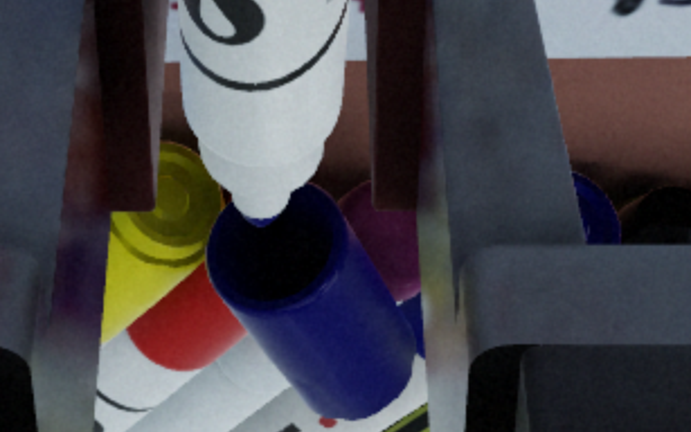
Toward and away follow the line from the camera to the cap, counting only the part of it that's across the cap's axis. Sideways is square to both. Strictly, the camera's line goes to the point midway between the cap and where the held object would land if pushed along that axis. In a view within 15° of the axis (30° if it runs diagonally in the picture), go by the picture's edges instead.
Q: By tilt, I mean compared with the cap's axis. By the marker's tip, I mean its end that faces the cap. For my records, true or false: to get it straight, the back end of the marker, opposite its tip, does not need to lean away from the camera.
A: False
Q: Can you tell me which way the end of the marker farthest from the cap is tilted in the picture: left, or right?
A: Right
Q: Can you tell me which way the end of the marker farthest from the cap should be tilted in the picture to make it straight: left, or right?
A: Left
